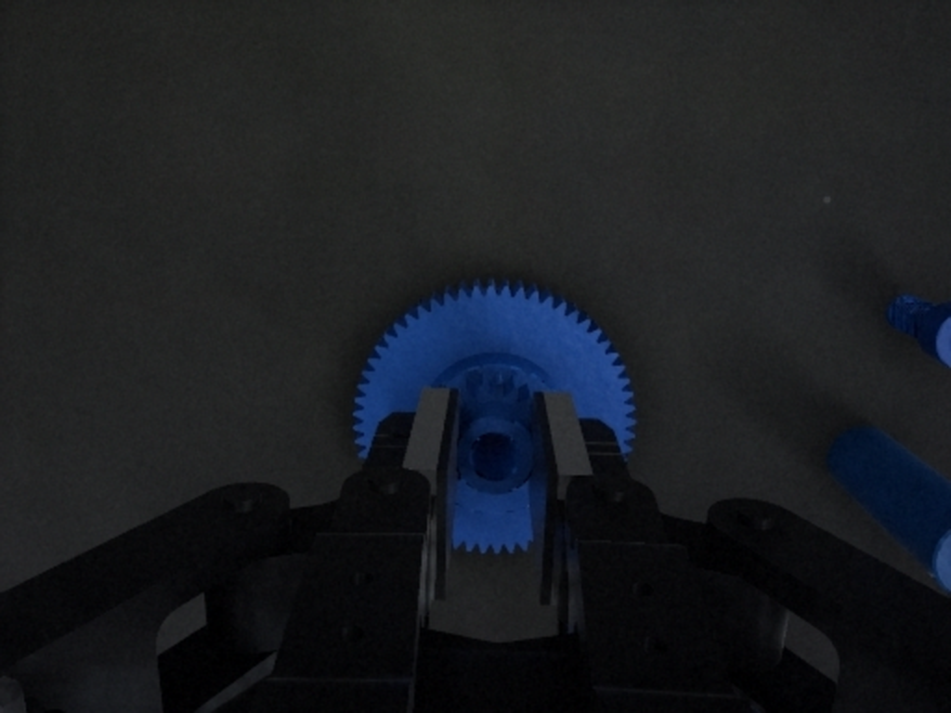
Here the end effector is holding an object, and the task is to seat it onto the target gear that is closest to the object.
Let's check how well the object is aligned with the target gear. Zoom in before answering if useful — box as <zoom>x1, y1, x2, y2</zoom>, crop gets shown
<zoom>280, 330, 610, 660</zoom>
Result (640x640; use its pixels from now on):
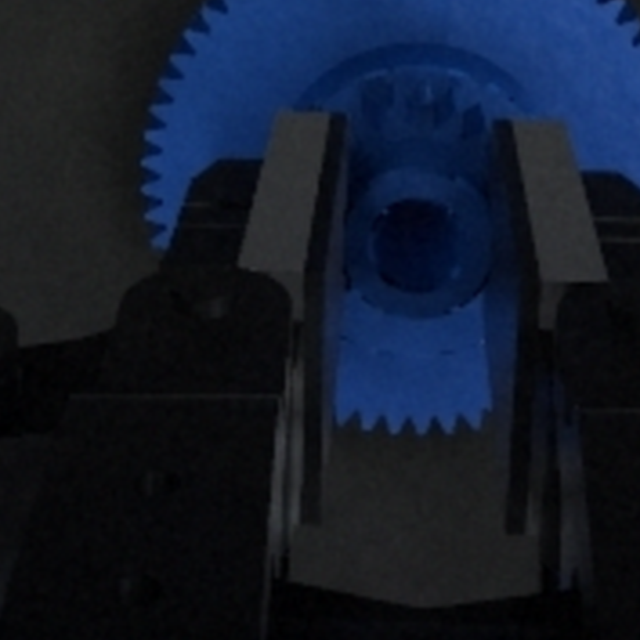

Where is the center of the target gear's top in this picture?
(417, 215)

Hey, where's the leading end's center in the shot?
(414, 180)

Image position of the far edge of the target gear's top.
(420, 359)

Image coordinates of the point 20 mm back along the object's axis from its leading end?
(417, 245)

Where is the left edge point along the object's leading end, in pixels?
(310, 182)

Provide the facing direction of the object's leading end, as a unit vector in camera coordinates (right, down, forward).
[0.00, -0.23, 0.97]

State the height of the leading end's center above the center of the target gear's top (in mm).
1.5 mm

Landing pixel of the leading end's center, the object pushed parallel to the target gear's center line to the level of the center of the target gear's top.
(414, 175)

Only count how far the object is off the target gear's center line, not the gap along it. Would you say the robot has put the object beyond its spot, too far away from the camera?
No

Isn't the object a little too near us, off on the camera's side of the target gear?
Yes

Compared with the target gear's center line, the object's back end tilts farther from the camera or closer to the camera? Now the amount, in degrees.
Closer, 1.4°

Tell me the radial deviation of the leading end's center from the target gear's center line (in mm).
4.5 mm
